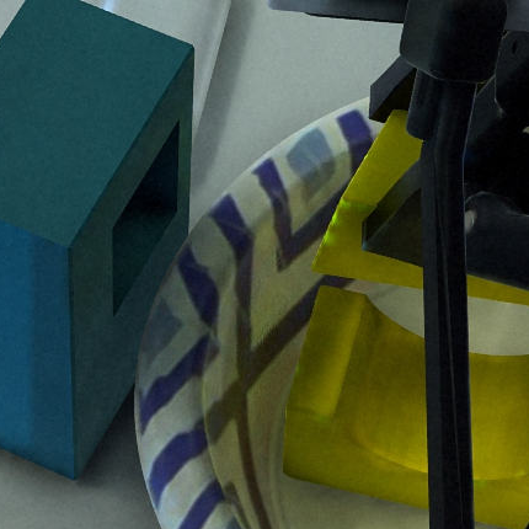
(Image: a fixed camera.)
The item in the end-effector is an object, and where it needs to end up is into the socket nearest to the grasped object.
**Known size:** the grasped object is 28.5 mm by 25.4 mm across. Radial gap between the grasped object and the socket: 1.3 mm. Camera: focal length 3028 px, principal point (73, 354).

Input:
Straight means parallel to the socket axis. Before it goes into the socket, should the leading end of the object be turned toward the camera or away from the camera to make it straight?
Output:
away
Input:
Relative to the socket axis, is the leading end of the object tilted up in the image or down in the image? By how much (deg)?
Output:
6.1 deg up
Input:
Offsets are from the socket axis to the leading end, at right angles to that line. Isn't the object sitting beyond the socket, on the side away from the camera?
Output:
Yes
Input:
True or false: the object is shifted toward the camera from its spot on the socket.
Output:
False
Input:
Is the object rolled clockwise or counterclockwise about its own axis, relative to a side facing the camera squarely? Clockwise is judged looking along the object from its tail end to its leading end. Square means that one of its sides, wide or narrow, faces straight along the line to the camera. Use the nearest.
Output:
clockwise
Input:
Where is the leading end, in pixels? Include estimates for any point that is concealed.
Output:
(353, 186)
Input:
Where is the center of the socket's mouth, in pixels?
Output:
(145, 219)
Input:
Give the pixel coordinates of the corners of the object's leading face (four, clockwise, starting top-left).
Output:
(398, 99), (365, 174), (308, 271), (340, 199)
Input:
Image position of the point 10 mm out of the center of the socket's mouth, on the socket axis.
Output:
(192, 239)
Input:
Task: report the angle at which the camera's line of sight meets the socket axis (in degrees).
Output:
75.8
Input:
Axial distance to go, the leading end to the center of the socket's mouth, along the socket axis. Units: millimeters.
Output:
33.3 mm
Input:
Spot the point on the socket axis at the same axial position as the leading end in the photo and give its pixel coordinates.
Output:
(304, 285)
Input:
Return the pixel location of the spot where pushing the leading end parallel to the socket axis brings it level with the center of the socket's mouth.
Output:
(195, 122)
